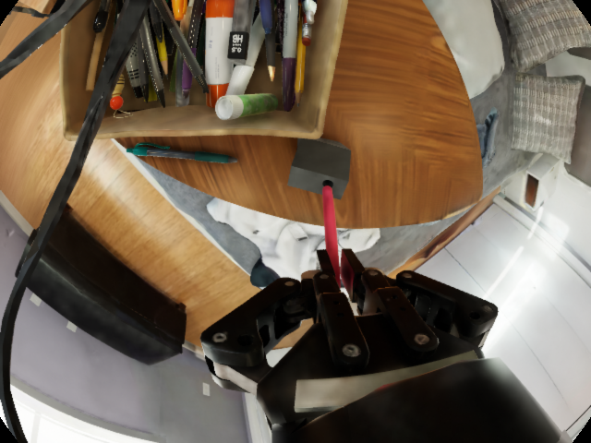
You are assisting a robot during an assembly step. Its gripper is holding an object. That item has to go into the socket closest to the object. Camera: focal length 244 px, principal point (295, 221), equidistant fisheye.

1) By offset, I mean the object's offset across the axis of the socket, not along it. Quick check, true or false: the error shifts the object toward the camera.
True

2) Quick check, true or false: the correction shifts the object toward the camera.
False

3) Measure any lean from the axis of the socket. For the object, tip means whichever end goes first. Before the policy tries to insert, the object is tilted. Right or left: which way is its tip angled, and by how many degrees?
Left, 11 degrees

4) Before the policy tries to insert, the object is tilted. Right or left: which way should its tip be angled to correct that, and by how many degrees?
Right, 11 degrees
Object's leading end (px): (326, 188)
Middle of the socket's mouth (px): (327, 184)
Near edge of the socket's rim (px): (328, 179)
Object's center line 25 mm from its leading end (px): (328, 208)
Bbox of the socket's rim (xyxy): [322, 179, 333, 188]
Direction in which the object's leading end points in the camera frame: [0.03, -0.78, 0.63]
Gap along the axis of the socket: 9.1 mm
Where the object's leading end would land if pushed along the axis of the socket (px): (328, 181)
